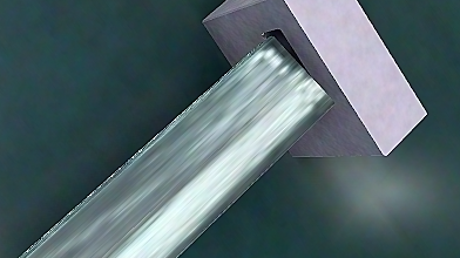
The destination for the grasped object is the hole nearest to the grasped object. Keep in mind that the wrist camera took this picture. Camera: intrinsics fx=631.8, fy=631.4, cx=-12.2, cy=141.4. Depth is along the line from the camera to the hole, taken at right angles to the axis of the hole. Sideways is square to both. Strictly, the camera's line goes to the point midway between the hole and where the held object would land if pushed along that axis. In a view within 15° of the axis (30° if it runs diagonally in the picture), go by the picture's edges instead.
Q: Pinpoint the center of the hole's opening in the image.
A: [294, 68]

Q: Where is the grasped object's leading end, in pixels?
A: [296, 73]

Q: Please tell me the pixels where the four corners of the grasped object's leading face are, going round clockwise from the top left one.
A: [259, 43], [272, 34], [336, 103], [320, 110]

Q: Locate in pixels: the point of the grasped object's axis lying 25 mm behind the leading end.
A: [242, 124]

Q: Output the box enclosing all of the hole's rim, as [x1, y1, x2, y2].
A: [260, 28, 329, 106]

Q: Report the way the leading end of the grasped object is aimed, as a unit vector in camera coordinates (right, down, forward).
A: [0.75, -0.61, 0.25]

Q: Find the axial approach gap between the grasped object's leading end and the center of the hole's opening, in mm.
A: 3

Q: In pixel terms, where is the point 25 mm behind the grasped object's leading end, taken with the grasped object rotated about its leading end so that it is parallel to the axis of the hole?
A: [241, 124]

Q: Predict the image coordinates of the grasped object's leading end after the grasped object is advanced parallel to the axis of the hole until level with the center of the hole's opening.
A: [303, 66]

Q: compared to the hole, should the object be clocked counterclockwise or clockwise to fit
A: clockwise

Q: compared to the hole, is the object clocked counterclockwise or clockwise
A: counterclockwise

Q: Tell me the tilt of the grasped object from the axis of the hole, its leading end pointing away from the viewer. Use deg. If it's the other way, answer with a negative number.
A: 1

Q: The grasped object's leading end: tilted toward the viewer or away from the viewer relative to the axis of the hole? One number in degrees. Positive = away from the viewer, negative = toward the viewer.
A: 1

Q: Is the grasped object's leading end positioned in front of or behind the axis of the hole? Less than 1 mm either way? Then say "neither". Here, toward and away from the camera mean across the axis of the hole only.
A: in front

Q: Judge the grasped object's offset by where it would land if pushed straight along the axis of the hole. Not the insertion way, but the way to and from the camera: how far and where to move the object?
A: 3 mm farther from the camera
